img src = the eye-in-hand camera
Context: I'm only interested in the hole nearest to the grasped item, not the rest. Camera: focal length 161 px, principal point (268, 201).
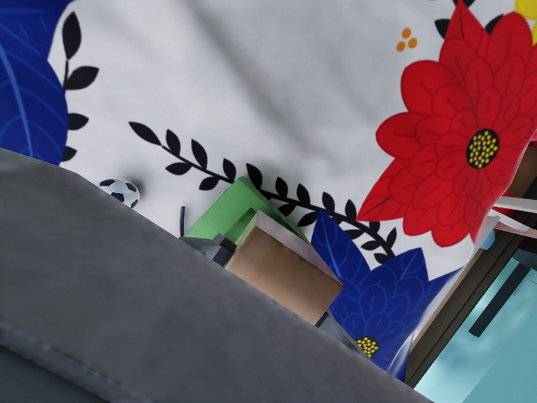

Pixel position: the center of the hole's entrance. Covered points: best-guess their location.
(252, 251)

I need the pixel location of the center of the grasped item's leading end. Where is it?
(266, 254)

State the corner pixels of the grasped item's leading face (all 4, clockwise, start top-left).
(258, 209), (312, 246), (274, 298), (220, 263)

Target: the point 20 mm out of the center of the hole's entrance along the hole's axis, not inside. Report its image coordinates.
(251, 263)

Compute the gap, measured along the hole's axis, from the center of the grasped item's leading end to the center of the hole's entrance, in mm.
14.1 mm

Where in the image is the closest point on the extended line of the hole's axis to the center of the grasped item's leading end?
(251, 259)

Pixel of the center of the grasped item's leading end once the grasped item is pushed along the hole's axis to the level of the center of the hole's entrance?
(266, 247)

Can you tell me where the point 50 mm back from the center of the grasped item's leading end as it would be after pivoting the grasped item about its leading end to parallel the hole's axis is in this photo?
(270, 298)

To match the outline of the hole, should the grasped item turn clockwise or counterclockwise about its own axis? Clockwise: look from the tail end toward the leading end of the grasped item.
Clockwise

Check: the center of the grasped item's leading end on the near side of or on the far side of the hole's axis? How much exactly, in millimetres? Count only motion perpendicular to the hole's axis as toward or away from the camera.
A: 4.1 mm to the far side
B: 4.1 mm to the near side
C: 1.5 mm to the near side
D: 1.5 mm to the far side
B

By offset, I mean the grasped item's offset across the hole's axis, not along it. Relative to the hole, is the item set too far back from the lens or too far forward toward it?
Too far forward toward the lens, 4.1 mm.

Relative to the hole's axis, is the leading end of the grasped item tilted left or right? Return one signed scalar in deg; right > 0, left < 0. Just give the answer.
1.5

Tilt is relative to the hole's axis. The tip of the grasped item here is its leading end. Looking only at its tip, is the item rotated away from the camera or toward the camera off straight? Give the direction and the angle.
Away from the camera, 5.5°

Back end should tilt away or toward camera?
away
